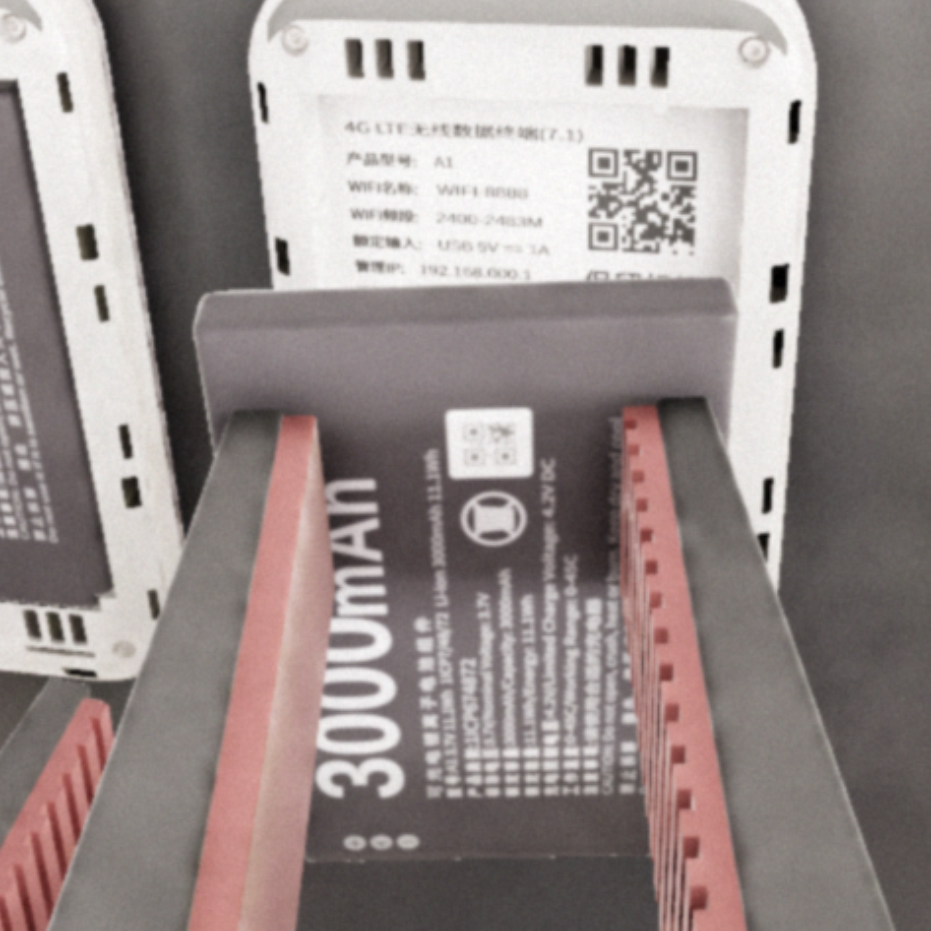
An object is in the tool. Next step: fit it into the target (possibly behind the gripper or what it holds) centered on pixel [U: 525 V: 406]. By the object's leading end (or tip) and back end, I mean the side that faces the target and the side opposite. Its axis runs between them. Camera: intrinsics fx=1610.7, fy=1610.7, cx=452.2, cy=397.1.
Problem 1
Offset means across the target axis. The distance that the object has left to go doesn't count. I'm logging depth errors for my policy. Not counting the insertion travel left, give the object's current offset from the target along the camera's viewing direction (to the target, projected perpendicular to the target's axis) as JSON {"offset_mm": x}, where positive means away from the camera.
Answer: {"offset_mm": 2.7}

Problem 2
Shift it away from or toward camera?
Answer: Toward

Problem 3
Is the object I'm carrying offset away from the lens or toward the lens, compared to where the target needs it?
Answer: It's offset away from the lens.

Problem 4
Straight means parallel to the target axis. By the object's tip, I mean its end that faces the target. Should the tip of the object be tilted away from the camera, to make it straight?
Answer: Yes

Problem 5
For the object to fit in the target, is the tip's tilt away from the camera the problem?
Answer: No

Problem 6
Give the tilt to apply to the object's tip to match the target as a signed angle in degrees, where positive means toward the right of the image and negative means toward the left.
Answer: +12.2°

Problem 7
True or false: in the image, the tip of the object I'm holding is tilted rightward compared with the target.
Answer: False

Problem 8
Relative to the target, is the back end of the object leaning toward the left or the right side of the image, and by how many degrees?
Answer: Toward the right side, 12.2 degrees

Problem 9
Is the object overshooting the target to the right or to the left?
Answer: right

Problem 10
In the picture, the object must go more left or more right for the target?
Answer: More left
